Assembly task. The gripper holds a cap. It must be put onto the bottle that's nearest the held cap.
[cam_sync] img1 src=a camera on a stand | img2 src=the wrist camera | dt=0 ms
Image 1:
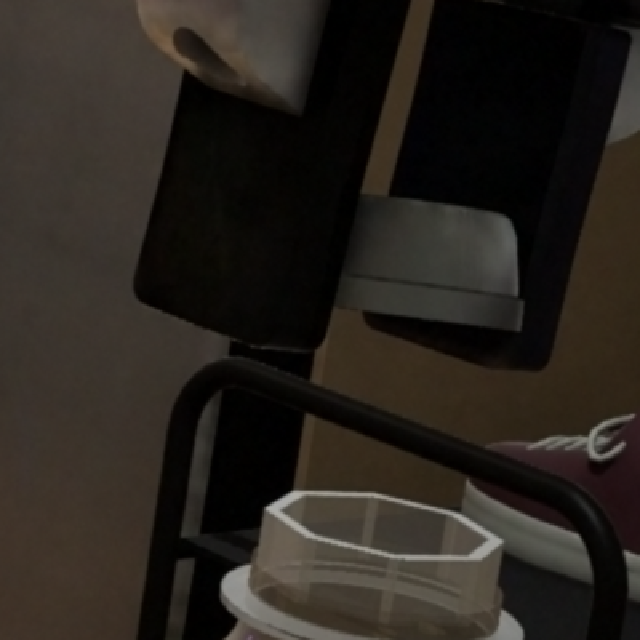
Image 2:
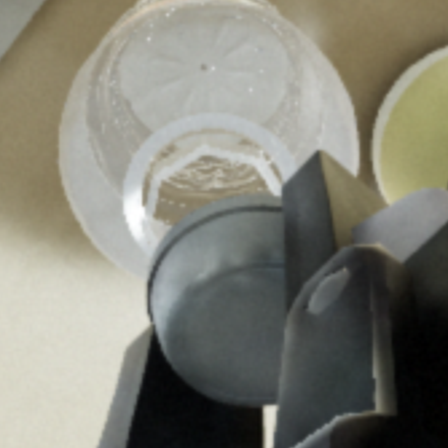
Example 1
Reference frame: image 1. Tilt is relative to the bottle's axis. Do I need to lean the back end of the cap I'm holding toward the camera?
Yes.

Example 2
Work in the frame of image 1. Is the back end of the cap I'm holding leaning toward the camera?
No.

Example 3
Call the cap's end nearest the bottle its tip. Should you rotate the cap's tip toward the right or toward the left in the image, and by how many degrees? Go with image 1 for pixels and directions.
Toward the left, 2°

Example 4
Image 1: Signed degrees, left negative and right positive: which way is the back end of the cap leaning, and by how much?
-2°

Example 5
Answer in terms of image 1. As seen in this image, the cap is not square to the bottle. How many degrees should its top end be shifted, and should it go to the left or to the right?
2 degrees, to the right

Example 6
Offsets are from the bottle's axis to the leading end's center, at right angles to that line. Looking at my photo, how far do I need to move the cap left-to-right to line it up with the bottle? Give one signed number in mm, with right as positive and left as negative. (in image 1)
+4.6 mm

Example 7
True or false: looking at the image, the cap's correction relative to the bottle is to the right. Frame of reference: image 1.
True

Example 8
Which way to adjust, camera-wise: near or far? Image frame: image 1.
Near.

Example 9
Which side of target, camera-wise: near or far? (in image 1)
Far.

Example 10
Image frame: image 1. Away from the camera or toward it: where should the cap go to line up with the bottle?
Toward it
